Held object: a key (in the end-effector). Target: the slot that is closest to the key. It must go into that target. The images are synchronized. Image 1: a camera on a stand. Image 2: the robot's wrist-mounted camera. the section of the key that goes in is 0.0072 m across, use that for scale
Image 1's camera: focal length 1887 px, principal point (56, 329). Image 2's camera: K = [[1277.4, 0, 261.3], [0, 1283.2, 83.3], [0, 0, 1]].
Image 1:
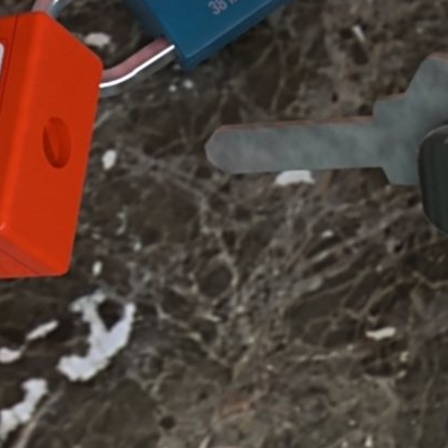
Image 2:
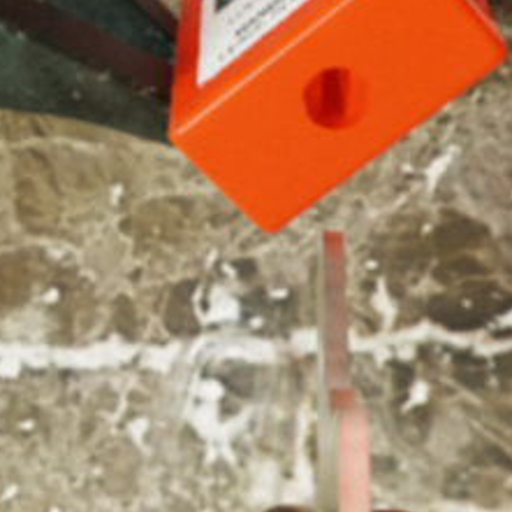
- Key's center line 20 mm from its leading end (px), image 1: (325, 143)
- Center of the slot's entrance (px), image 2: (336, 98)
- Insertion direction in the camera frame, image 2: [-0.02, -0.43, 0.90]
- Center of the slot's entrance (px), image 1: (57, 142)
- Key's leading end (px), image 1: (208, 150)
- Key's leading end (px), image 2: (329, 246)

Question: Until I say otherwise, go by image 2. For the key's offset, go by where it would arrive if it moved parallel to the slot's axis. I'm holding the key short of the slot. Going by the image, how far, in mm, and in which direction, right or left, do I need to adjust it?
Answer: 3.2 mm, right

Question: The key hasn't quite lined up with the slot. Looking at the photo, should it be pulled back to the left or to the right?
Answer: It should be pulled back to the right.
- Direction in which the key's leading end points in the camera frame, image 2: [0.03, -0.44, 0.90]
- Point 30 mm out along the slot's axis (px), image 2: (359, 231)
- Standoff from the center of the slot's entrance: 28.6 mm
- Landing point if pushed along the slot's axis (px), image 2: (312, 117)

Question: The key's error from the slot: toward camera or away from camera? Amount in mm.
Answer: Away from camera, 2.1 mm.
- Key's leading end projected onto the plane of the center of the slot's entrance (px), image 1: (53, 164)

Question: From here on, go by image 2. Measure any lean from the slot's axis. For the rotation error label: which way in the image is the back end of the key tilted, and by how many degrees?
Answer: Left, 3°
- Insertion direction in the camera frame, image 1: [-0.83, 0.03, 0.56]
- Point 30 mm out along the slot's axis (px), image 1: (220, 126)

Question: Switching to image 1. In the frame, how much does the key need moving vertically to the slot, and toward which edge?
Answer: 3.4 mm, toward the top edge

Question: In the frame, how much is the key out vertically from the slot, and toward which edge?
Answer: 3.4 mm, toward the bottom edge
